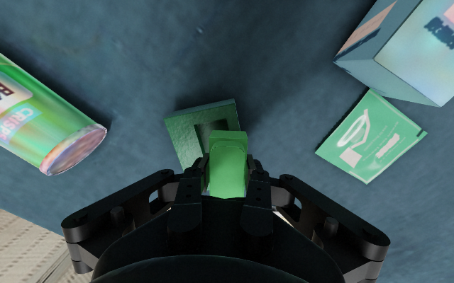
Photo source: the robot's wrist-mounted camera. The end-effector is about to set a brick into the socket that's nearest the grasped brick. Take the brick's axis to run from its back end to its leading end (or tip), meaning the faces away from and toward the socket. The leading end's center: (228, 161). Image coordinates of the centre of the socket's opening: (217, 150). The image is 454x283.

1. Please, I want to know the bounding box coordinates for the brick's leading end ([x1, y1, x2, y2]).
[212, 130, 246, 188]
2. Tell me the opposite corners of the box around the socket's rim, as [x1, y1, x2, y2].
[193, 118, 238, 177]
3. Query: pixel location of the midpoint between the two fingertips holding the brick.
(227, 165)
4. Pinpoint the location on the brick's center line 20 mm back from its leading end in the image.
(227, 171)
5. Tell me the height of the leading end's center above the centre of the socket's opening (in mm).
18.9 mm
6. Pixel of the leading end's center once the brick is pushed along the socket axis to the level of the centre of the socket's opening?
(228, 152)
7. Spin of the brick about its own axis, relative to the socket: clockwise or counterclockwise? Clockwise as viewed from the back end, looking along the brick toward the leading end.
clockwise
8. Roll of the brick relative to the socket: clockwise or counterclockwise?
clockwise
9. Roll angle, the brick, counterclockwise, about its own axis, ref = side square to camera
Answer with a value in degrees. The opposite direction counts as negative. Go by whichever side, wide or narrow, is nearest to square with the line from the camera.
+2
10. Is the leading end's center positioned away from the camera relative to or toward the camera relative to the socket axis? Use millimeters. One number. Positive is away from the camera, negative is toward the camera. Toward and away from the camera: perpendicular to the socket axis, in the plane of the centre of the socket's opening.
+1.7
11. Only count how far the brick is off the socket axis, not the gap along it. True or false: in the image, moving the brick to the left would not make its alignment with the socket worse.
True
